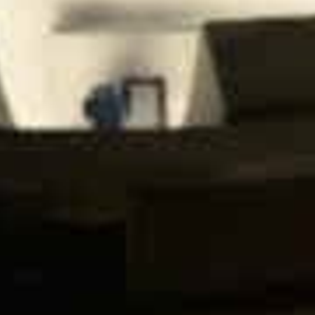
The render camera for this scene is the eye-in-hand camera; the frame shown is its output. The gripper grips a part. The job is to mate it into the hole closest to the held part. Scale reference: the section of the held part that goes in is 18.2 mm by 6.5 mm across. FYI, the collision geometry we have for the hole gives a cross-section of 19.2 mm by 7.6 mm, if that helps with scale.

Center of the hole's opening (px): [144, 118]
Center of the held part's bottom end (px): [108, 116]
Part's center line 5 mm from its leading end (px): [109, 124]
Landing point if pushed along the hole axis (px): [109, 110]
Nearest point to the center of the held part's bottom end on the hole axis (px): [144, 123]
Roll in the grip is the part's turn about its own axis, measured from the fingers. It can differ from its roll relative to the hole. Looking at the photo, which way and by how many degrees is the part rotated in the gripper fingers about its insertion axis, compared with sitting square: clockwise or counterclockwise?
counterclockwise, 9°
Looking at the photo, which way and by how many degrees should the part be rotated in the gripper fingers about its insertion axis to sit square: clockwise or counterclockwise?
clockwise, 9°
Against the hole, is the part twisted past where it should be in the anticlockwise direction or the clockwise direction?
anticlockwise
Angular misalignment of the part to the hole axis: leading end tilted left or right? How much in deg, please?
Hard to tell from this view: somewhere between 9 deg left and 21 deg right. A closer look or another angle would help.
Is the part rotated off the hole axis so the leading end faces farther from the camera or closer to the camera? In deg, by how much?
Can't tell exactly from this view: probably between 15 deg closer and 17 deg farther. I'd look again from closer, or from another side.
